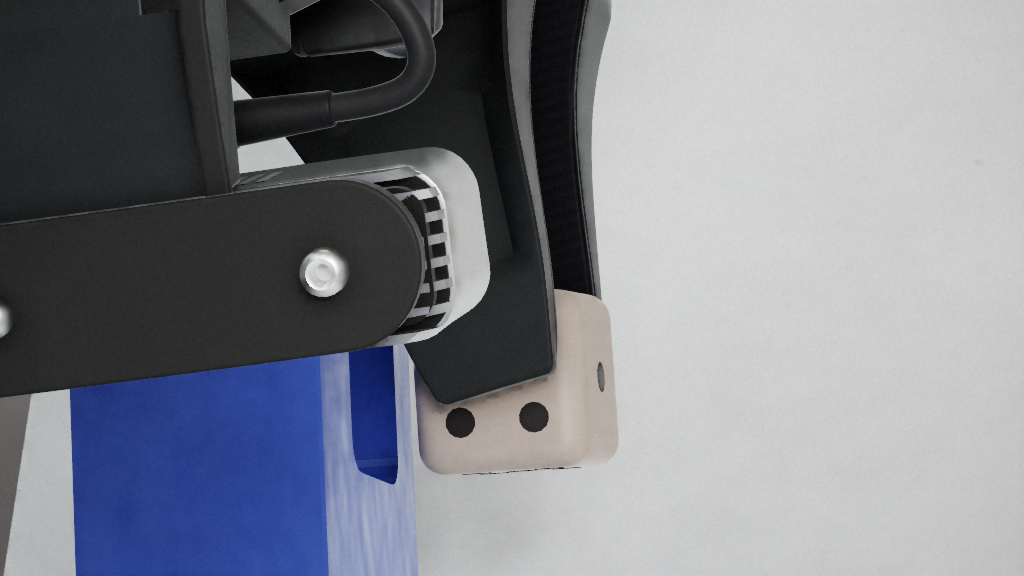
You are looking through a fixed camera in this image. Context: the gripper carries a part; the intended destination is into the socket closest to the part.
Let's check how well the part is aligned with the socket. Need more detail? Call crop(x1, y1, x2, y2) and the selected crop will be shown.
crop(250, 106, 720, 576)
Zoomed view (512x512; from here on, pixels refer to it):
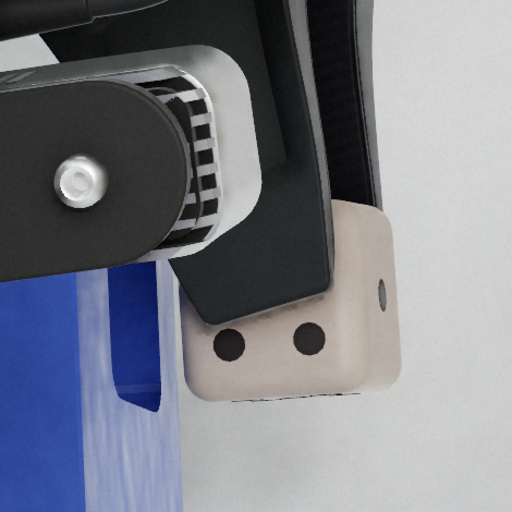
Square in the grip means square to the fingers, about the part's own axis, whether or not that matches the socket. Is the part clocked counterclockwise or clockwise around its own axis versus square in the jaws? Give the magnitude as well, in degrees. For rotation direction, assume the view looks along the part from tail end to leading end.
counterclockwise, 2°
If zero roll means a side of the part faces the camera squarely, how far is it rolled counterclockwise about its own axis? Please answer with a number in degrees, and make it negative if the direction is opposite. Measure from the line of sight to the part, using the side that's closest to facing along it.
-2
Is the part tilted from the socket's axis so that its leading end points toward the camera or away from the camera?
away
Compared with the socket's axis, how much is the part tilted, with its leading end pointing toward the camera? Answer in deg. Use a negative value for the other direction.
-3
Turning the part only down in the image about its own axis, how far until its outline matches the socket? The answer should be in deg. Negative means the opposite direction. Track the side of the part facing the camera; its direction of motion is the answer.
-5
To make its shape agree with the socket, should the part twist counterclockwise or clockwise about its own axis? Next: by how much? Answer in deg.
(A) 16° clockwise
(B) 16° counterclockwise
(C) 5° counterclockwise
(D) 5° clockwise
D
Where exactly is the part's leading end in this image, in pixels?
(197, 309)
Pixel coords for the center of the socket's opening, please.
(133, 295)
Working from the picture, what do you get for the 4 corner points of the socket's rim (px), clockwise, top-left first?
(103, 169), (153, 201), (162, 415), (112, 395)
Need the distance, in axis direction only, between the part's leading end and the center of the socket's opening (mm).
10.0 mm
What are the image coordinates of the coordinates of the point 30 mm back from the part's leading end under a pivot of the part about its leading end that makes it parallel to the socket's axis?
(383, 296)
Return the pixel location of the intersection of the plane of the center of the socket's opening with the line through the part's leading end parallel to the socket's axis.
(136, 314)
